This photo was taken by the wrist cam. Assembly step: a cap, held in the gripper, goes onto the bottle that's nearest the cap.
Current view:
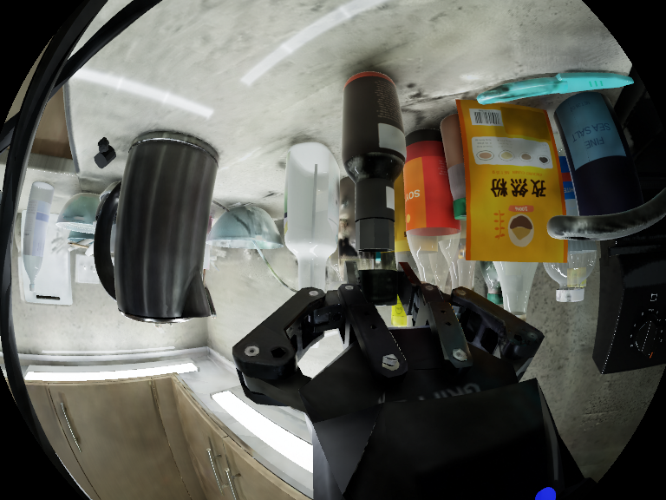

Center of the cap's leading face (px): (374, 271)
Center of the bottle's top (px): (375, 250)
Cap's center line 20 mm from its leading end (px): (374, 299)
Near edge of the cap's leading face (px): (374, 269)
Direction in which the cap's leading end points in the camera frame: [0.01, -0.98, 0.18]

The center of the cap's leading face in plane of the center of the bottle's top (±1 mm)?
No
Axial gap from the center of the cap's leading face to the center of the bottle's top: 1.5 cm
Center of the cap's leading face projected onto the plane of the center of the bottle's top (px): (374, 250)

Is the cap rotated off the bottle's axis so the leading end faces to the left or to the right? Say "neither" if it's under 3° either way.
neither

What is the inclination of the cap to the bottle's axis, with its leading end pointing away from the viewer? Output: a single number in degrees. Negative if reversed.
5
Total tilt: 5°
